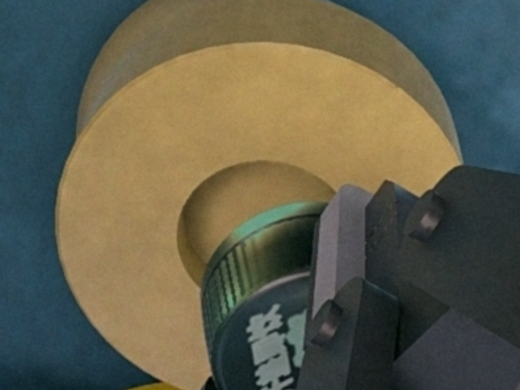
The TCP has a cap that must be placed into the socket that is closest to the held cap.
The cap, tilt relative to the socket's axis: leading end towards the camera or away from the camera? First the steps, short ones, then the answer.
Leading end at (300, 285)
10 mm back along its center line: (313, 326)
If it were straight, that would be at (298, 323)
The difference has a component of 3.6 px away from the camera
At about 5.79 px/mm, that's 3.6 / 5.79 = 0.6 mm
Its rear end leans asin(0.6 / 10) = 3° that way, so its leading end points towards the camera
Final answer: towards

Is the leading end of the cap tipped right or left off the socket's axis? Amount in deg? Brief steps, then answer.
Leading end at (300, 285)
10 mm back along its center line: (313, 326)
If it were straight, that would be at (298, 323)
The difference has a component of 14.8 px right
At about 6.91 px/mm, that's 14.8 / 6.91 = 2.1 mm
Its rear end leans asin(2.1 / 10) = 12° that way, so its leading end points left
Final answer: left, 12°

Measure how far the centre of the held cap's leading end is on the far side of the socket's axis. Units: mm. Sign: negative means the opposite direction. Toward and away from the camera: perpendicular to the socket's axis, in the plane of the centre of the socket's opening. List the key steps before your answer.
Leading end at (300, 285), socket at (265, 239)
Gap along the axis ≈ 34.2 mm
Pushed straight in, it lands at (305, 182)
Its miss has a component of 60.2 px towards the camera
Scale that way ≈ 4.84 px/mm
Offset = 60.2 / 4.84 = 12.4 mm
Final answer: -12.4

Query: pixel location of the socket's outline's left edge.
(176, 233)

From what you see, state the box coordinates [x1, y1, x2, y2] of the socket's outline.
[176, 160, 353, 314]

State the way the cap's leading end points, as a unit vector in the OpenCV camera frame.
[-0.22, -0.48, 0.85]

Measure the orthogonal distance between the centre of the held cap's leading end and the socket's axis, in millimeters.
14.0 mm
